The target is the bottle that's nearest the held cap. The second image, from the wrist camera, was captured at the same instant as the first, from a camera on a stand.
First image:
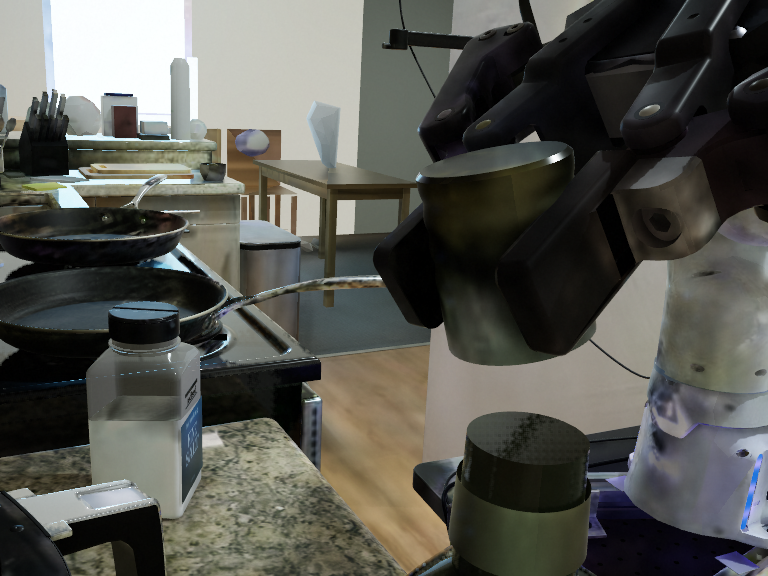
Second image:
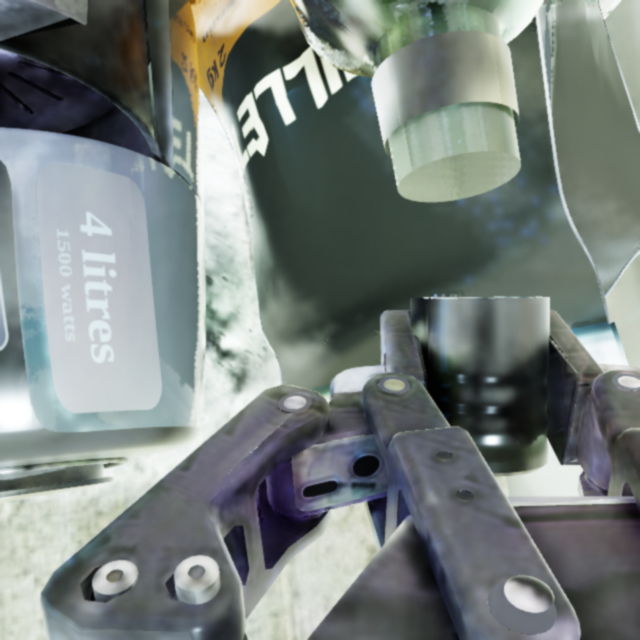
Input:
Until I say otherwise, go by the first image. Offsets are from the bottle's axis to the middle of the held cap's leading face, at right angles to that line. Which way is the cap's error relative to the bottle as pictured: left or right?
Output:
Left
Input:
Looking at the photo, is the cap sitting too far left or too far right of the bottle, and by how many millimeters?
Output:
Too far left, 3.7 mm
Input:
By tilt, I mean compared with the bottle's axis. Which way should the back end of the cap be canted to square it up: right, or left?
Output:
It should be canted right.
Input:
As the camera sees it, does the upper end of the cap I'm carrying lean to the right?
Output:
No
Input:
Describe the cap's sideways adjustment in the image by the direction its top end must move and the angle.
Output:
Right, 14°
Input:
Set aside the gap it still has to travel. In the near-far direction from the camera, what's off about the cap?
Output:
It's too near the camera.
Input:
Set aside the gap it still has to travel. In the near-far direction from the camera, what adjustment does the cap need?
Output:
Move it farther from the camera.
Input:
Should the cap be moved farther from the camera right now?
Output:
Yes
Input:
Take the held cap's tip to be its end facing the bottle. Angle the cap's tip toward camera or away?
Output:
toward
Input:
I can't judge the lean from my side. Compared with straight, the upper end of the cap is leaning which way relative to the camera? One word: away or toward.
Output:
toward
